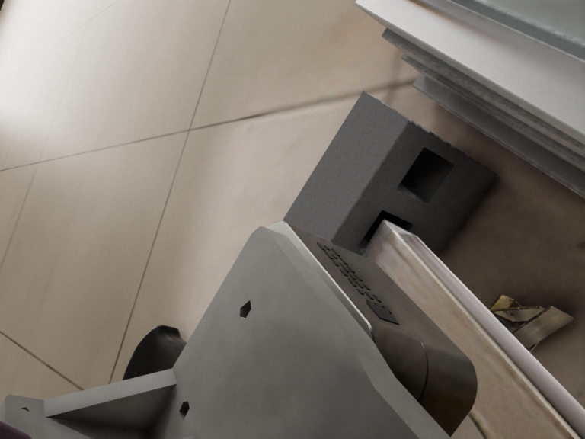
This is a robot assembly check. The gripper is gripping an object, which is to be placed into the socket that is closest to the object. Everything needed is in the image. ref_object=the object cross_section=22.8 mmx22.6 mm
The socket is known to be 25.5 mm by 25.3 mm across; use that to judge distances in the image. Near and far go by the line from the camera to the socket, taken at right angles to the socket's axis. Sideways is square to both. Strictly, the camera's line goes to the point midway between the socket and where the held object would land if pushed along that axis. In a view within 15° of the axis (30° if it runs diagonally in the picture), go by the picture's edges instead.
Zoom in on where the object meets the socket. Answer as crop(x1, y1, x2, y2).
crop(260, 150, 470, 360)
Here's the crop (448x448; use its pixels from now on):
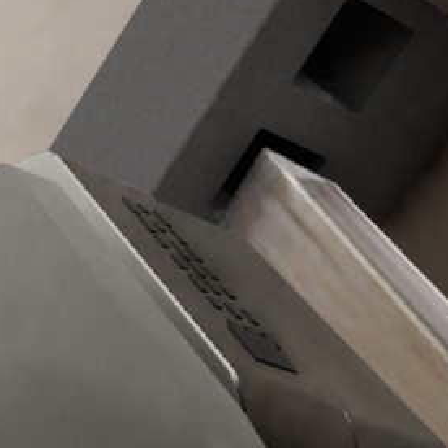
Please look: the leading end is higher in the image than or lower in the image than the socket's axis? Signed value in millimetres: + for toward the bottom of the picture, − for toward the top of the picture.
1.7
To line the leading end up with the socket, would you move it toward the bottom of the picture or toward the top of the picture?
Up
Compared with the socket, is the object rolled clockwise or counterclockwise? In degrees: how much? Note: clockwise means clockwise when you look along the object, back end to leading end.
Counterclockwise, 1°
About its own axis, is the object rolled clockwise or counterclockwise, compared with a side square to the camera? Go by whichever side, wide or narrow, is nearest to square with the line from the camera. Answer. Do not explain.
Counterclockwise
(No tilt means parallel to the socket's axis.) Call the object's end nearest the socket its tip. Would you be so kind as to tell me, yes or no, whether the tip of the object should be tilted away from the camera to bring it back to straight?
No
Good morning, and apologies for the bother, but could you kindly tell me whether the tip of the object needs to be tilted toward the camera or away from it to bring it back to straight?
Toward
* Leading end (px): (277,205)
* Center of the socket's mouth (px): (266,185)
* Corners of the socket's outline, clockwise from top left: (260,127), (328,158), (272,239), (203,212)
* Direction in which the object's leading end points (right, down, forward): [-0.14, -0.32, 0.94]
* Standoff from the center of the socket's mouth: 7.5 mm
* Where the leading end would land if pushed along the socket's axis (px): (261,189)
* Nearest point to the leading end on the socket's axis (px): (282,200)
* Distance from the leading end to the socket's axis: 1.7 mm
